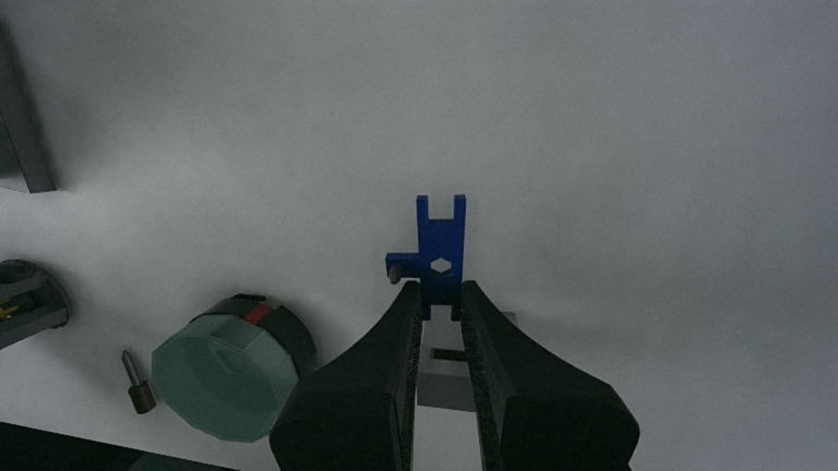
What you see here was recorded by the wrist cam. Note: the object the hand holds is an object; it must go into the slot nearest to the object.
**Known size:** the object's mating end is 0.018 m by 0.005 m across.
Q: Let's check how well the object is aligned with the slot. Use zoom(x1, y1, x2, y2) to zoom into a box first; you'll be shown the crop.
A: zoom(330, 180, 550, 400)
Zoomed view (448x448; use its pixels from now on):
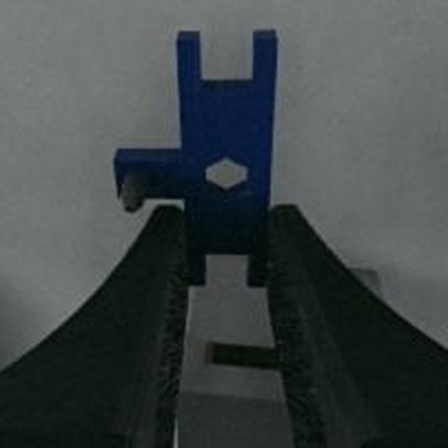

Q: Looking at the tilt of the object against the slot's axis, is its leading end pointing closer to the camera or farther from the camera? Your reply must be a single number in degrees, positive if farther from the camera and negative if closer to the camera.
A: 11

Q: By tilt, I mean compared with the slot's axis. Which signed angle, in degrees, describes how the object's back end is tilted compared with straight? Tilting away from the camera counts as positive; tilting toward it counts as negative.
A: -11°

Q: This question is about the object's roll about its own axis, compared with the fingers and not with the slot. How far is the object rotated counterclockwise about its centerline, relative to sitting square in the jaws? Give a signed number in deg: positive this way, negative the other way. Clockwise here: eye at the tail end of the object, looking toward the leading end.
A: -1

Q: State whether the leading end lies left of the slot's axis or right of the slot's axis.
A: Left

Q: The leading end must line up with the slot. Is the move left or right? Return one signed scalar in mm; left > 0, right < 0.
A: -6.3

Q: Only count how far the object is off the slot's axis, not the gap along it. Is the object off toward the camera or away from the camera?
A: away from the camera

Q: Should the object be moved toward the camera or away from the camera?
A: toward the camera

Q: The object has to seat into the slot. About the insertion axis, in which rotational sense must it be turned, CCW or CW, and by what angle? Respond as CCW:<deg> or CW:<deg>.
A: CW:5

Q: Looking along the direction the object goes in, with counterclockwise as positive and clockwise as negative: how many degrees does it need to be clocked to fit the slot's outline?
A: -5°

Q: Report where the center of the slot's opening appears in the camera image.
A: (252, 356)

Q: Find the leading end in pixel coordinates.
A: (226, 279)

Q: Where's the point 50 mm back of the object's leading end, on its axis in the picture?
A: (226, 92)

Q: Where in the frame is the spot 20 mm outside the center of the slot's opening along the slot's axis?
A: (253, 287)

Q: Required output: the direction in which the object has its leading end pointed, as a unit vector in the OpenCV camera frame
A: [0.04, 0.87, 0.50]

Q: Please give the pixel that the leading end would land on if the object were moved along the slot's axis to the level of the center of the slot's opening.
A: (226, 345)
